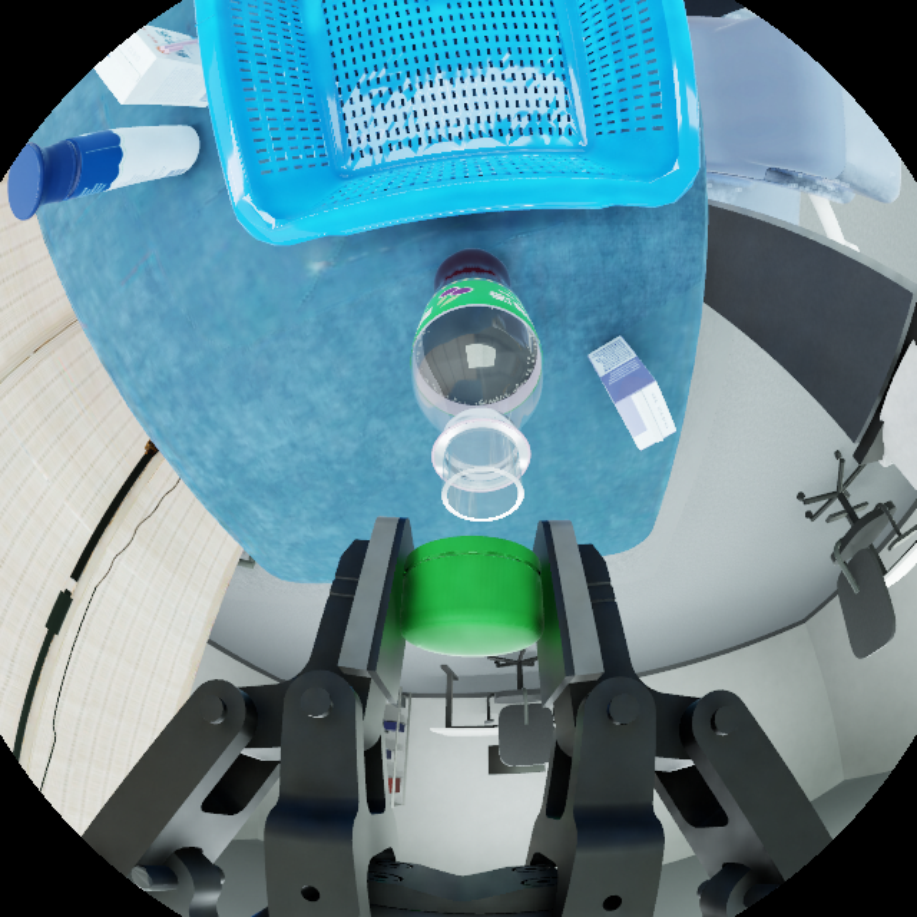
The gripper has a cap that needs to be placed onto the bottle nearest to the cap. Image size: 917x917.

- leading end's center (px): [472, 570]
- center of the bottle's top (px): [482, 496]
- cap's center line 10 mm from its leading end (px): [471, 611]
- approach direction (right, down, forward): [0.02, -0.68, 0.73]
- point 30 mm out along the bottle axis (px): [485, 585]
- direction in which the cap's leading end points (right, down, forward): [0.03, -0.72, 0.69]
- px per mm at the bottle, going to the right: 3.3
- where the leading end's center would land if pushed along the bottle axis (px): [471, 472]
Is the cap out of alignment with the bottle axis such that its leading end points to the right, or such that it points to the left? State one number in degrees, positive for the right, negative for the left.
0.9
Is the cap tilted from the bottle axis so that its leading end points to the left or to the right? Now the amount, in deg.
right, 0.9°
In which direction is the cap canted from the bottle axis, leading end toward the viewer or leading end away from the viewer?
toward
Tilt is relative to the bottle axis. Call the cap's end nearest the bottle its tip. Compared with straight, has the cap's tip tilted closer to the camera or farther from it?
Closer to the camera.
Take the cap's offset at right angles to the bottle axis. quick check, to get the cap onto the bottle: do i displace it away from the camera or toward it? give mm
away from the camera, 10 mm
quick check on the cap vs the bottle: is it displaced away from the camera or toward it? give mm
toward the camera, 10 mm
